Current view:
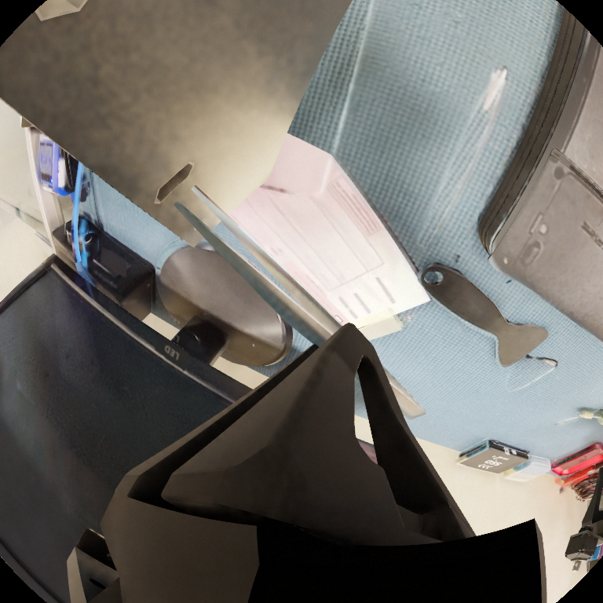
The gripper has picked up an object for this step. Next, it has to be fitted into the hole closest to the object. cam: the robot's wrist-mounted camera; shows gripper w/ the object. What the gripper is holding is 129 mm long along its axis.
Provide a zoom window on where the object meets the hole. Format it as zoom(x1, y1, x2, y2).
zoom(130, 160, 280, 310)
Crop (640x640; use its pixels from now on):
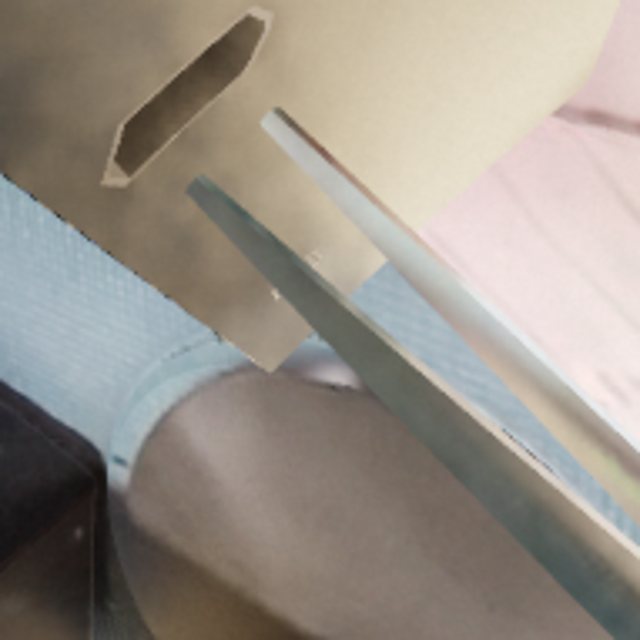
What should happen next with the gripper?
Swing the object's rear end 2 degrees to the left and 3 degrees nearer to the camera, pivoting on its leading end. Then slide it straight in.
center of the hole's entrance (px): (185, 97)
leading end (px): (229, 146)
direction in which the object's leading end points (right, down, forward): [-0.69, -0.66, -0.29]
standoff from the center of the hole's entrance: 5.3 mm
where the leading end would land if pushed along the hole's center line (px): (184, 100)
